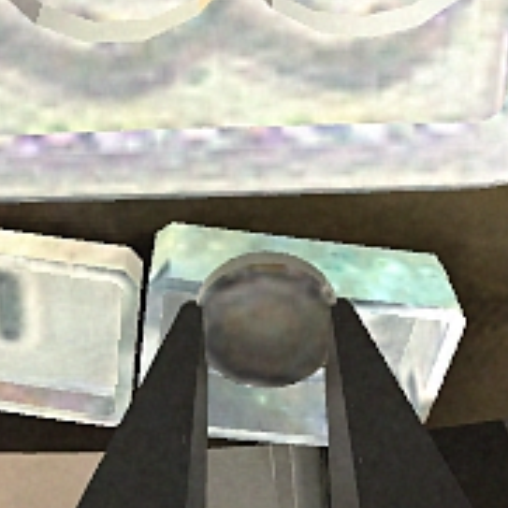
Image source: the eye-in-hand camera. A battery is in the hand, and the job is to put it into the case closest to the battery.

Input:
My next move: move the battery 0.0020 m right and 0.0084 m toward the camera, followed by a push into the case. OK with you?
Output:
No. That move goes the wrong way. Tilt the battery's rear end 7° away from the camera, pivoting on its leading end. Shift the battery 0.0020 m right and 0.0084 m away from the camera. Then slide it straight in.

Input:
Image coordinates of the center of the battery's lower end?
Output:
[266, 310]

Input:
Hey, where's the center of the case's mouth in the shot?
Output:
[295, 375]

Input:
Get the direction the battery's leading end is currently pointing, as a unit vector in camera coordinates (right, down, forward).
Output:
[-0.03, -0.37, 0.93]

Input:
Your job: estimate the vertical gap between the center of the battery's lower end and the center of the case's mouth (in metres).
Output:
0.0012 m

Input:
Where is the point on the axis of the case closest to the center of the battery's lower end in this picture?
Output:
[296, 384]

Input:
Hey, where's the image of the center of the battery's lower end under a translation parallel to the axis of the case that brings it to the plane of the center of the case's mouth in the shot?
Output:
[265, 301]

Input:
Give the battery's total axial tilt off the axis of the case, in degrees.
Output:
7°
